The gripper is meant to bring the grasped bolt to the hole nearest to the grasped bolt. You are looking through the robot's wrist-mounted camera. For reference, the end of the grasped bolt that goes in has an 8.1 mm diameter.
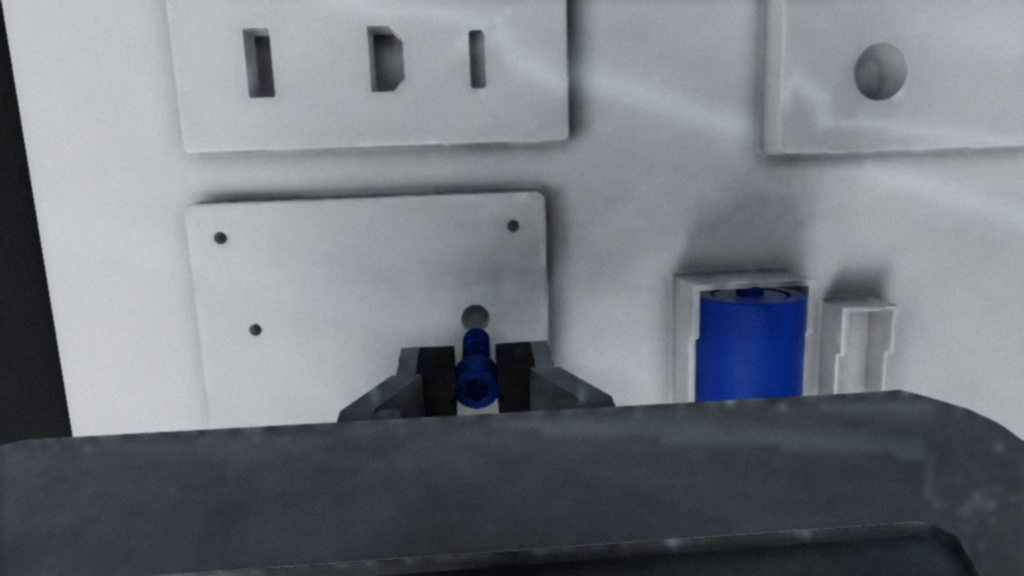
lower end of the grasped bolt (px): (476, 339)
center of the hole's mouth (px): (475, 318)
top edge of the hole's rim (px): (475, 304)
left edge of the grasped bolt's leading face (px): (463, 339)
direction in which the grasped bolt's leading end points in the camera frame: [-0.06, -0.41, 0.91]
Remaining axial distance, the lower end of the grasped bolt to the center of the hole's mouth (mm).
Hard to tell from nearly end-on: about 0 to 16 mm. A side view would settle it.
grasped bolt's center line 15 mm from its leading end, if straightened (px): (476, 352)
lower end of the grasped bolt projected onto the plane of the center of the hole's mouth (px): (476, 331)
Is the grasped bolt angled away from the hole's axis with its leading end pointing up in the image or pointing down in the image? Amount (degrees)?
14° up
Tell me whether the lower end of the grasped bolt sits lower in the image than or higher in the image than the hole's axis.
lower
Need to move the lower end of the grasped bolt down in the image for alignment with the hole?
no
